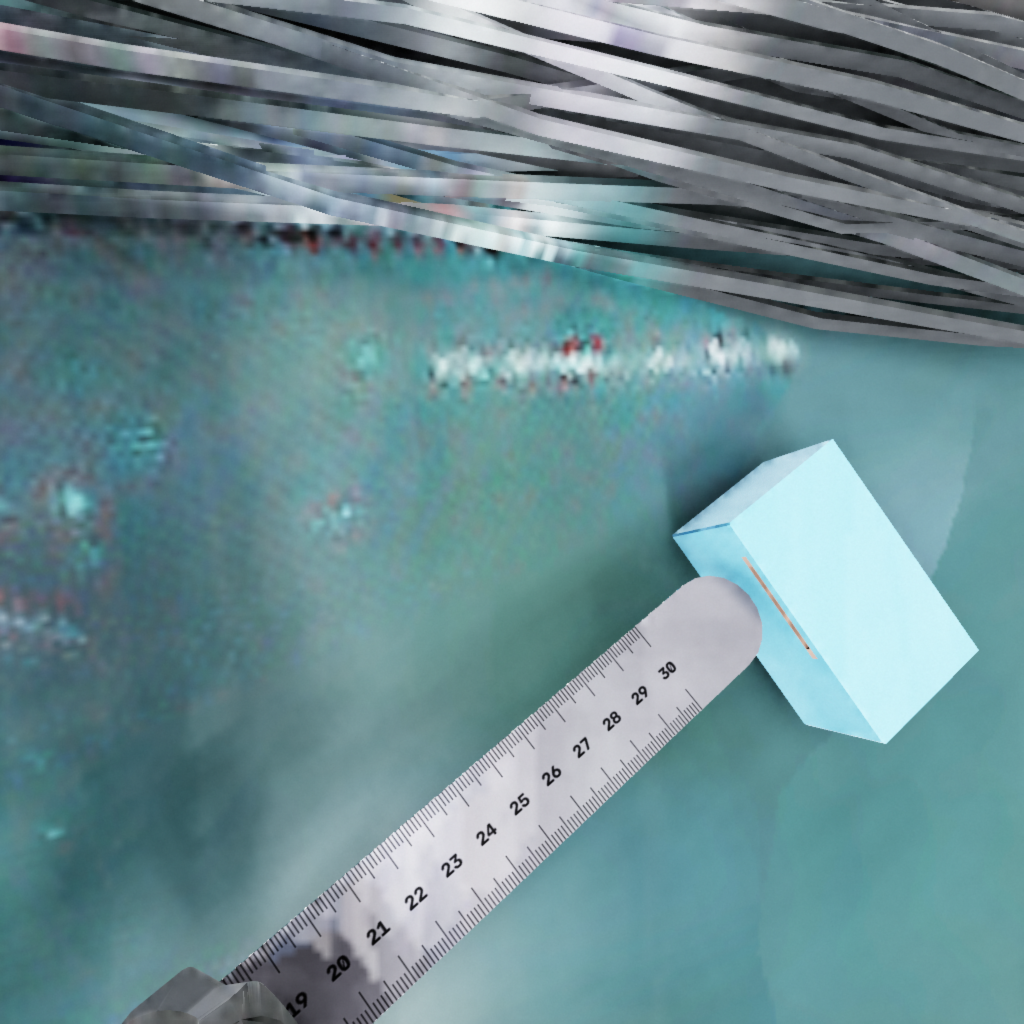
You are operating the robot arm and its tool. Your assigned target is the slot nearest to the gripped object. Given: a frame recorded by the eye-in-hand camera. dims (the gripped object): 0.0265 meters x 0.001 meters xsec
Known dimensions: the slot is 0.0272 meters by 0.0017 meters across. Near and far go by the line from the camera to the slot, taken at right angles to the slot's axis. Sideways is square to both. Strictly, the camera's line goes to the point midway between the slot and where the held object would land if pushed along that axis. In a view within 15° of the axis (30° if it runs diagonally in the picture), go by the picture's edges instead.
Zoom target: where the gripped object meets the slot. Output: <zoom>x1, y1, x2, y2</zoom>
<zoom>420, 420, 880, 880</zoom>
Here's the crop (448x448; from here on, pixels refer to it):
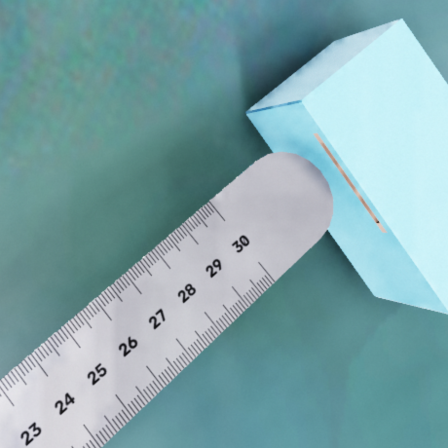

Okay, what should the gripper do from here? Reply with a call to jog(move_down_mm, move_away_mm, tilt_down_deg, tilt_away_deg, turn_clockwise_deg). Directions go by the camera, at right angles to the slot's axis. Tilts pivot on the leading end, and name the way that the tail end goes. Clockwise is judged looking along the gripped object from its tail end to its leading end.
jog(7.8, -2.0, -1, 5, 11)

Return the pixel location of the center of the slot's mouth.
(350, 183)

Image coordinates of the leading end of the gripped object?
(319, 170)

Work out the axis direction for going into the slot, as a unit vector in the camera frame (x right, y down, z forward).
[0.78, -0.57, 0.27]

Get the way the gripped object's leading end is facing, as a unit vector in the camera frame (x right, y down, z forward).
[0.76, -0.55, 0.35]

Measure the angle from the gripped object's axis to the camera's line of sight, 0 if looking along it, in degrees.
60°

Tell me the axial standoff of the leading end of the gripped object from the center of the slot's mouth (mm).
3.1 mm

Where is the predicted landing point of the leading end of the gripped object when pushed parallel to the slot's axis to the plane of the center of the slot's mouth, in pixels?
(327, 164)

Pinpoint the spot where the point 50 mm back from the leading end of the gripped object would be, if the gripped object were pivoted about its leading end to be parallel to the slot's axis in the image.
(186, 285)
